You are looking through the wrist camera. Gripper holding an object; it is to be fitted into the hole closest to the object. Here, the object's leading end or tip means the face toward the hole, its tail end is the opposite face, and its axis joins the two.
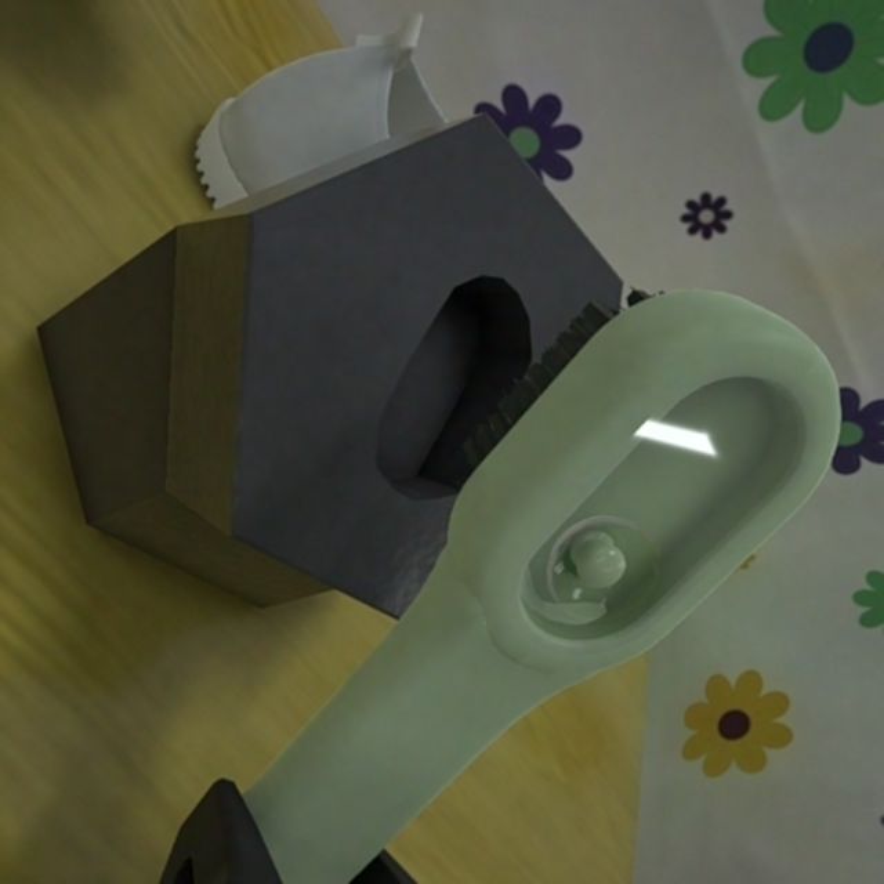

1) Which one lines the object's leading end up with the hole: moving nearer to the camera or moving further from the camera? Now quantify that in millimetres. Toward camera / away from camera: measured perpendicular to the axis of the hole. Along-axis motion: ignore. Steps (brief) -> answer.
Leading end at [573, 411], hole at [460, 389]
Gap along the axis ≈ 39.7 mm
Pushed straight in, it lands at [450, 387]
Its miss has a component of 9.7 px nearer to the camera
Scale that way ≈ 3.27 px/mm
Offset = 9.7 / 3.27 = 3.0 mm
=> 3.0 mm further

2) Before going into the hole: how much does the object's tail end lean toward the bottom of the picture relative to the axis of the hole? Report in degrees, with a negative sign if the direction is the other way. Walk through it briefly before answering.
Leading end at [573, 411]
30 mm back along its center line: [630, 486]
If it were straight, that would be at [708, 436]
The difference has a component of 62.1 px toward the bottom of the picture
At about 6.16 px/mm, that's 62.1 / 6.16 = 10.1 mm
Its tail end leans asin(10.1 / 30) = 20° that way, so its leading end points toward the top of the picture
=> 20

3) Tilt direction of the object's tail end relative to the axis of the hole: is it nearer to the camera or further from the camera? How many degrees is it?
24 deg nearer

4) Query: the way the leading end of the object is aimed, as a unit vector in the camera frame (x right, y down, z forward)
[-0.15, -0.44, 0.89]

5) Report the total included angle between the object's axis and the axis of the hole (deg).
31
